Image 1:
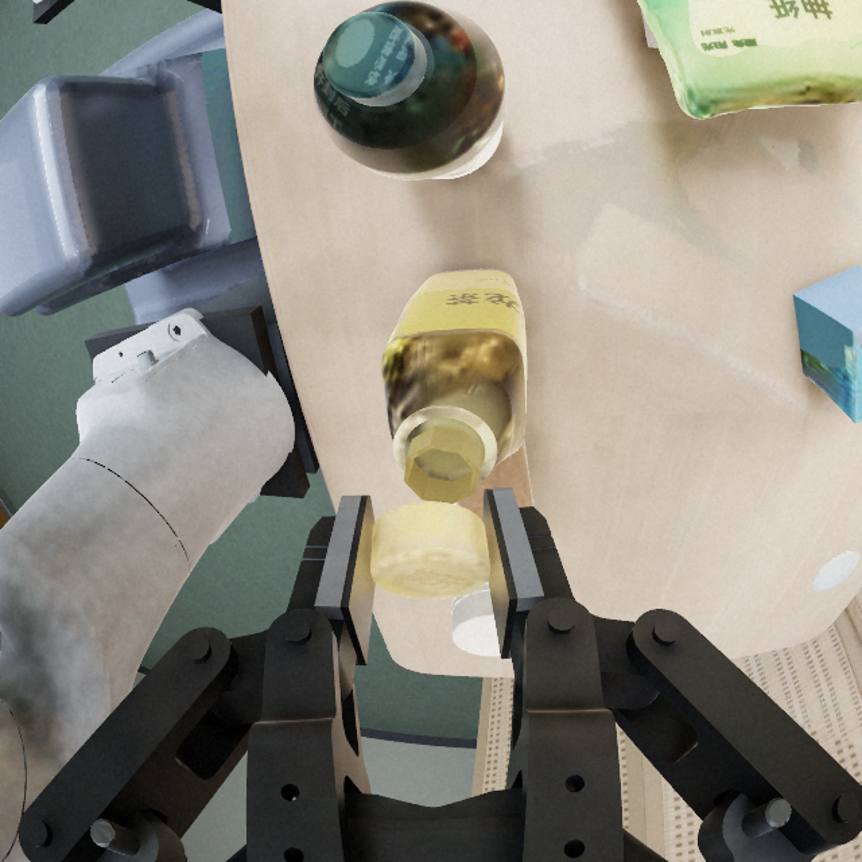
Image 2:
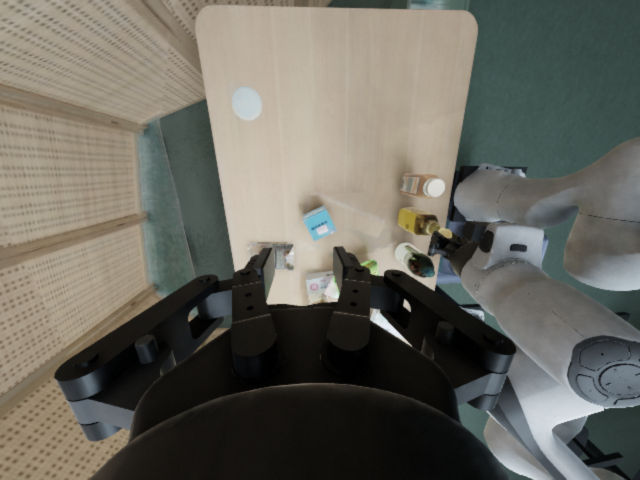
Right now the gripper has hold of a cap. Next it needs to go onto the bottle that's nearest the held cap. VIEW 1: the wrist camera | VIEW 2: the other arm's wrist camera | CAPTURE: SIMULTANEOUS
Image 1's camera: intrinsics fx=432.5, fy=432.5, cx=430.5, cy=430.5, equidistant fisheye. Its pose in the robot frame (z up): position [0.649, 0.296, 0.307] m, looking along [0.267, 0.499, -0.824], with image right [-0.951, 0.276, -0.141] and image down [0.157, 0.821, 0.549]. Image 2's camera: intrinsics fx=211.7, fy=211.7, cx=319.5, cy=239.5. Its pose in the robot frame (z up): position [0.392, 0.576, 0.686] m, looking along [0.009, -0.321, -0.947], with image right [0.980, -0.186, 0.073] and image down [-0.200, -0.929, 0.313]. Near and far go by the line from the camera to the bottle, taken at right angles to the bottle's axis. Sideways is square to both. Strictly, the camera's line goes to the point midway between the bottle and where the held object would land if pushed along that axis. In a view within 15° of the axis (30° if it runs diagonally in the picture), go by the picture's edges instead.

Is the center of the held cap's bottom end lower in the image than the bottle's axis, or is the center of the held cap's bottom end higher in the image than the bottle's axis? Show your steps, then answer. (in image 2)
Leading end at [442, 234], bottle at [436, 230]
Gap along the axis ≈ 26.9 mm
Pushed straight on, it lands at [436, 231]
Its miss has a component of 1.3 px toward the bottom of the picture
Scale that way ≈ 0.42 px/mm
Offset = 1.3 / 0.42 = 3.1 mm
=> Lower
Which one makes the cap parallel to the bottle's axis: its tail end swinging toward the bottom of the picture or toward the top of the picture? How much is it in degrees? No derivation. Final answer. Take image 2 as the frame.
Down, 8°
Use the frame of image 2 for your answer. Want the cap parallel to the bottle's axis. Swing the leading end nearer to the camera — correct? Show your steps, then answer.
If it were straight, the cap would be seen about 38° from end-on
It's seen about 27° from end-on
Its tail end leans 38 - 27 = 11° nearer to the camera, so its leading end points further from the camera
=> Yes
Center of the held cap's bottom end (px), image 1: [428, 531]
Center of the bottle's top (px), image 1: [440, 476]
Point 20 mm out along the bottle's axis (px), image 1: [432, 521]
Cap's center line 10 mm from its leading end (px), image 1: [429, 565]
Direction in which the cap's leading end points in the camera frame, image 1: [-0.01, -0.71, 0.70]
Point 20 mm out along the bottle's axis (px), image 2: [441, 232]
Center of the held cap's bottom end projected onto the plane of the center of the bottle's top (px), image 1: [441, 468]
